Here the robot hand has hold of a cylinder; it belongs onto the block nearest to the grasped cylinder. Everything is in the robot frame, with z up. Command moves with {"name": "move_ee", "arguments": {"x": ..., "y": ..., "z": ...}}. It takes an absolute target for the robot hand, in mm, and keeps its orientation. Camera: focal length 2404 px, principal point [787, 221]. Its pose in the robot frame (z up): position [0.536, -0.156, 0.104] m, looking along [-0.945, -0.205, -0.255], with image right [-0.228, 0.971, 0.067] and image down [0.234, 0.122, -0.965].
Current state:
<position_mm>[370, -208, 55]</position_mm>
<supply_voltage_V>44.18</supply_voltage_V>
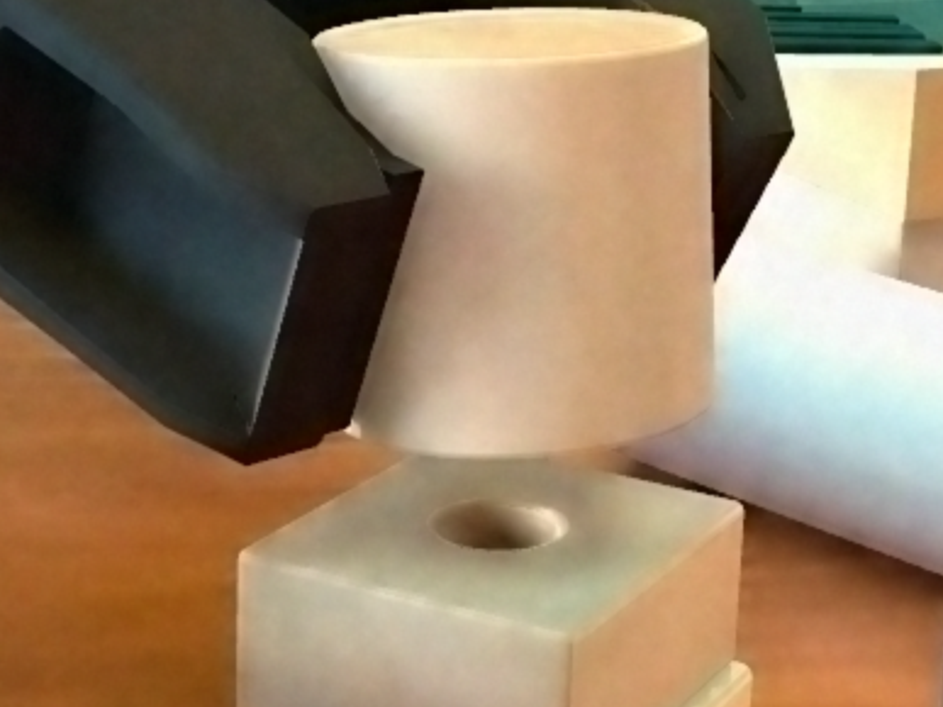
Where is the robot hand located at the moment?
[370, -208, 55]

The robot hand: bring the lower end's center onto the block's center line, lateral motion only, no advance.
{"name": "move_ee", "arguments": {"x": 369, "y": -210, "z": 55}}
